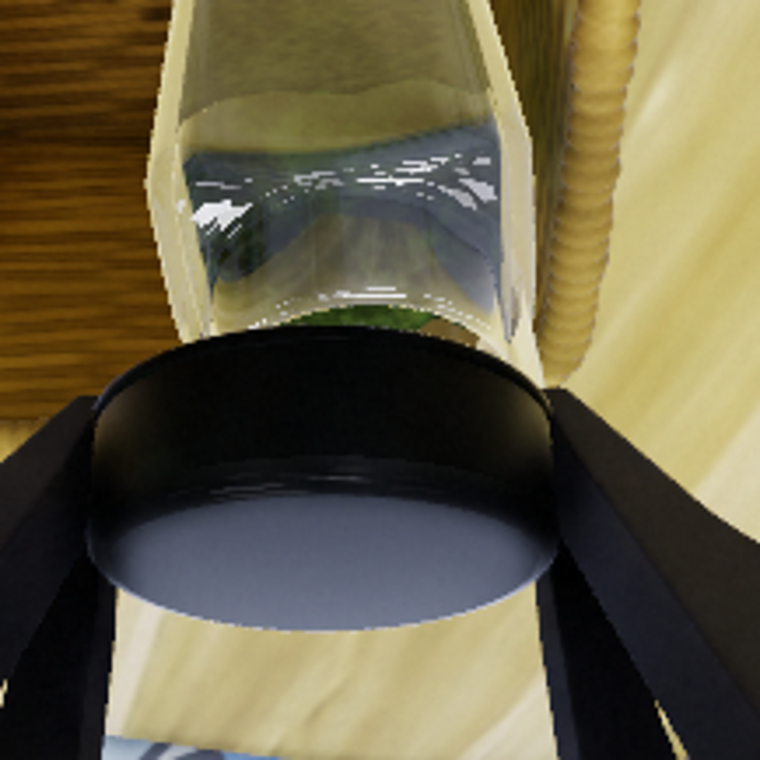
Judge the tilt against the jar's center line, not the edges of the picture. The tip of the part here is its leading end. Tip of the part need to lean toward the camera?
No
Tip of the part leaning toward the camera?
Yes
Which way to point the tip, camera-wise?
Away from the camera.
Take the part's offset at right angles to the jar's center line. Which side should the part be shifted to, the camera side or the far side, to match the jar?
The far side, 5 mm.
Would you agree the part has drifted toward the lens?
Yes
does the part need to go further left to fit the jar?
no
